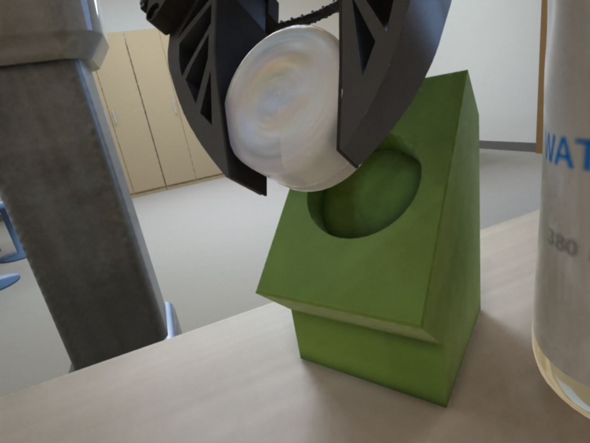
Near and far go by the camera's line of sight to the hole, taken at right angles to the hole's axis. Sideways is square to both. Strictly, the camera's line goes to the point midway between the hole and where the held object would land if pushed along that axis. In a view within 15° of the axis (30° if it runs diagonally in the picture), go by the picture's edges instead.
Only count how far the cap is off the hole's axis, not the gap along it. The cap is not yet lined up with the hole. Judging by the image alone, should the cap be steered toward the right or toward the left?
Toward the left

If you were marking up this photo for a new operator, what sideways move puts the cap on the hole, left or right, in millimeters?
Left, 0.7 mm

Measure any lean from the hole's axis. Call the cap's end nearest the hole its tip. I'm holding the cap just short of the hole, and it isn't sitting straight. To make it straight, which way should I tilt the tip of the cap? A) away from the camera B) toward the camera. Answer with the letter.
B

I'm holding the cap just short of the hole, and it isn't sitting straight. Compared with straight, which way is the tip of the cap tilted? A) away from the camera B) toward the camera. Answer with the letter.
A

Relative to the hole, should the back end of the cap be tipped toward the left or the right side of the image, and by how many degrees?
Toward the right side, 9 degrees

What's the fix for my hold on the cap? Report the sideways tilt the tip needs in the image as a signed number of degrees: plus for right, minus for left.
-9°
